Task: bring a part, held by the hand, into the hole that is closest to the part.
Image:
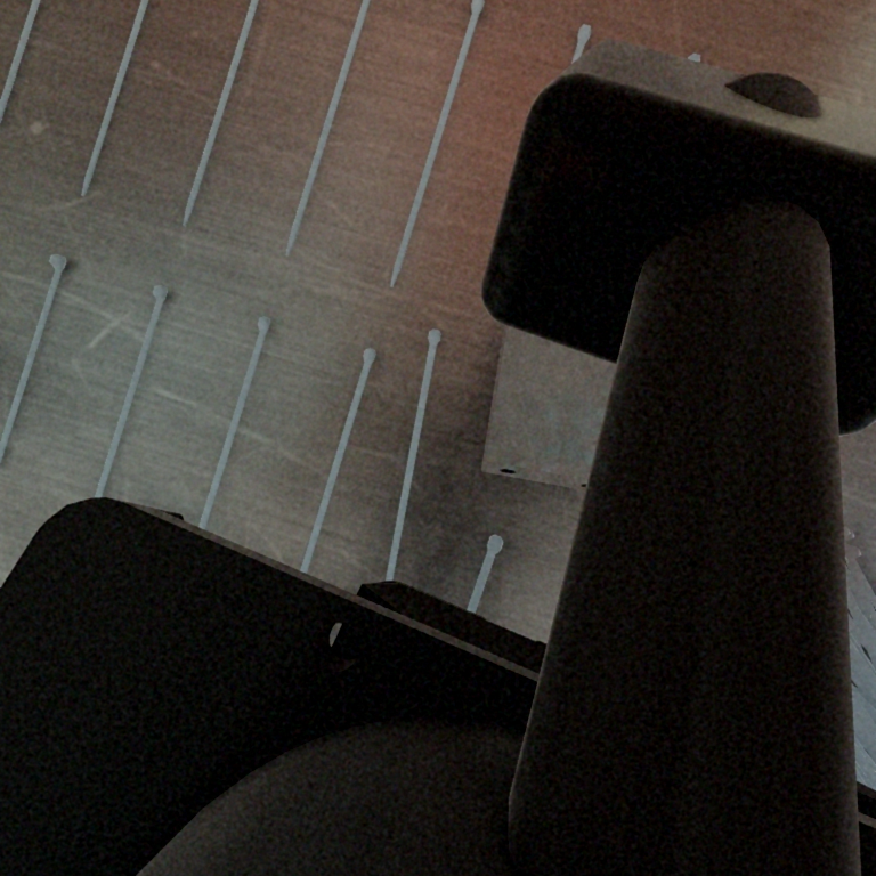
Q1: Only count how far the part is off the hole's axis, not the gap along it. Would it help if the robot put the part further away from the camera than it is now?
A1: No
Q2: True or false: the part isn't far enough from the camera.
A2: False
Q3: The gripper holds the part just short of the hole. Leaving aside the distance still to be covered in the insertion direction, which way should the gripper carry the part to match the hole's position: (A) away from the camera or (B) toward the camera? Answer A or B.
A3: B
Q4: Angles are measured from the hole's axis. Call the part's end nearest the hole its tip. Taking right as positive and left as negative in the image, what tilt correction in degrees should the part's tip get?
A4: -11°
